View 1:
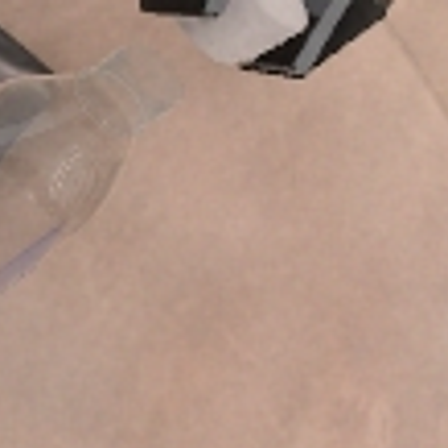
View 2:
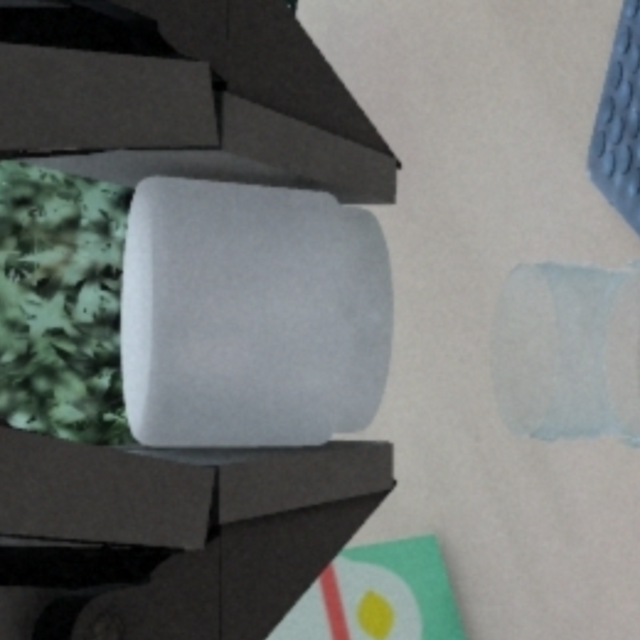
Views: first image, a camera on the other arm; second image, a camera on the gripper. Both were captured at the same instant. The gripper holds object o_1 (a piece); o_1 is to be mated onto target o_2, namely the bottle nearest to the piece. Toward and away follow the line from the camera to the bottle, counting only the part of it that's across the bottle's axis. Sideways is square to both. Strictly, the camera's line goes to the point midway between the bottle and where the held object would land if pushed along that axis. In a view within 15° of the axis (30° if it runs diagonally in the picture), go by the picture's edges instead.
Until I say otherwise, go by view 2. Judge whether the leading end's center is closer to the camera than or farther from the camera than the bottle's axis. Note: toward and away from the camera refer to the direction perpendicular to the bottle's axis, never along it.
Closer
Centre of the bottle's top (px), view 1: (150, 76)
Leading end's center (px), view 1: (205, 27)
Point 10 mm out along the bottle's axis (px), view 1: (175, 60)
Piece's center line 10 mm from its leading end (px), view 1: (232, 10)
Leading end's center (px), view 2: (361, 320)
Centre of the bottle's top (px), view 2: (536, 350)
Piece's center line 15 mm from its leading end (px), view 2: (229, 314)
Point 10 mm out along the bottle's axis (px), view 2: (466, 349)
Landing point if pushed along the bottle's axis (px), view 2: (542, 328)
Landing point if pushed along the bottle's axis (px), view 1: (141, 67)
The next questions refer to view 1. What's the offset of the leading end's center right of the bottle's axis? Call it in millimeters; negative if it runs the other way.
-3.9
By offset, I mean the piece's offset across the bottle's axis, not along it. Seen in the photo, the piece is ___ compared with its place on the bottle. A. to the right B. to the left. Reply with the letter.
B
